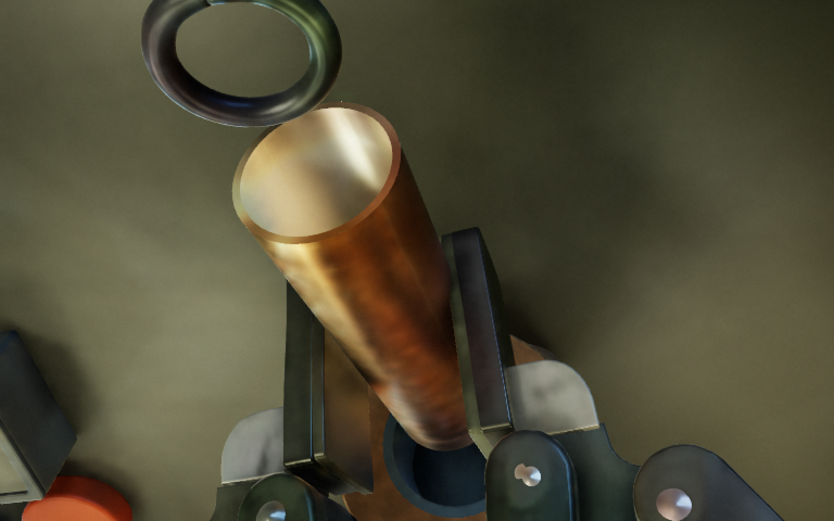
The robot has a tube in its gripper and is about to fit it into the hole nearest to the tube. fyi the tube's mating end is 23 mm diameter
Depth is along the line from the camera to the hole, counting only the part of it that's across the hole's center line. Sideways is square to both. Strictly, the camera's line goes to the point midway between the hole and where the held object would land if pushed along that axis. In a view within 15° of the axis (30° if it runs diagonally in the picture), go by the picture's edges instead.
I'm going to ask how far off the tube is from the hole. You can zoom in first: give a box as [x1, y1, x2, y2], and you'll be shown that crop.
[260, 91, 690, 521]
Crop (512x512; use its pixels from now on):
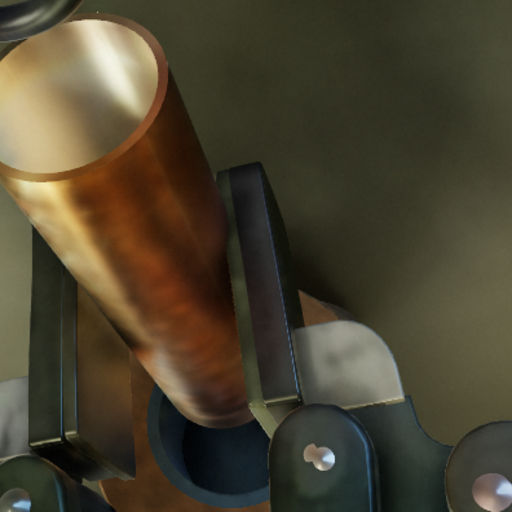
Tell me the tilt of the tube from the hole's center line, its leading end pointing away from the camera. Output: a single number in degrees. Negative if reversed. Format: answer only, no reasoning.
-4
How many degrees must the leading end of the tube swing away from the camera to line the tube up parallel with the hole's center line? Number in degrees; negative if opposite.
4
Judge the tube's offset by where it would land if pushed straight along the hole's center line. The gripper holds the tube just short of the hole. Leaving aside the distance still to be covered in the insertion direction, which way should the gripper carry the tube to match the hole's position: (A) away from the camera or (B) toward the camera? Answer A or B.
B
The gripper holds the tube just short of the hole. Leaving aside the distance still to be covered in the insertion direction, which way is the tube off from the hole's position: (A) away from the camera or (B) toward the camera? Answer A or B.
A
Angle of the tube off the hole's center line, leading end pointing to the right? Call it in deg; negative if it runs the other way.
0
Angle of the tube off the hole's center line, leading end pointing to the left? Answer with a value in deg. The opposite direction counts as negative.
0
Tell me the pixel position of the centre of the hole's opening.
(232, 415)
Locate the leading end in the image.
(223, 367)
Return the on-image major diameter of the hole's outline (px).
153 px
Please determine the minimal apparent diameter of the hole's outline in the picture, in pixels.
148 px
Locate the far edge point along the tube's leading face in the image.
(195, 320)
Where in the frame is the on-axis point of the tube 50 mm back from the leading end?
(149, 238)
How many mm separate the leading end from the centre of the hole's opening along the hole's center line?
4.7 mm
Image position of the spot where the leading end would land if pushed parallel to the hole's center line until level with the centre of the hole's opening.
(228, 375)
